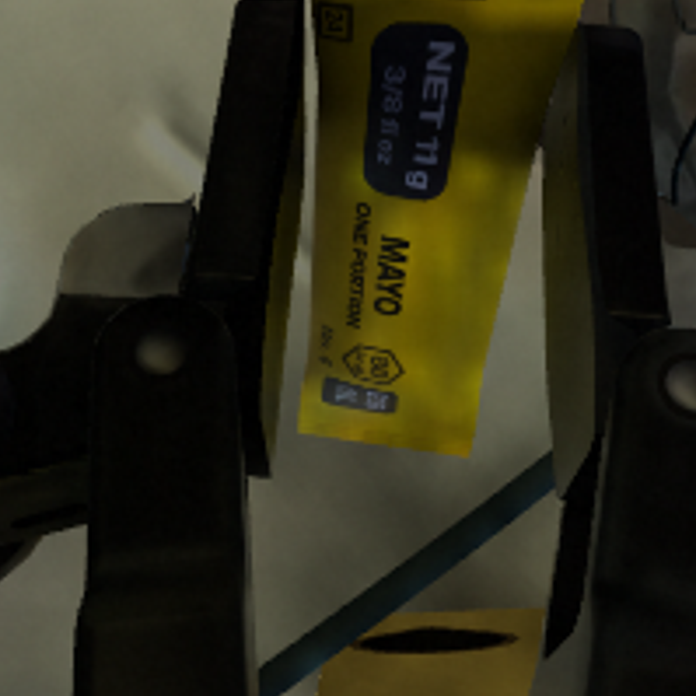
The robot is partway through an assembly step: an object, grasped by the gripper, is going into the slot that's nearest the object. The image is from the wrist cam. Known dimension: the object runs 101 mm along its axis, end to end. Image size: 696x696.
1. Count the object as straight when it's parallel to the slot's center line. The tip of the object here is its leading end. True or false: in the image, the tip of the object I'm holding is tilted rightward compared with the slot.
False

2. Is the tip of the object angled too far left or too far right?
Too far left

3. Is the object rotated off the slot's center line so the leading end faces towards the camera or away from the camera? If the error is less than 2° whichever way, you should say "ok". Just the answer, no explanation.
away
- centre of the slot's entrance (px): (432, 640)
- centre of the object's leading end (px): (383, 444)
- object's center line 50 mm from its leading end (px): (409, 259)
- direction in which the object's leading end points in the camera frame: [-0.08, 0.67, 0.74]
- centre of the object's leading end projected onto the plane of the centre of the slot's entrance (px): (466, 638)
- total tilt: 24°
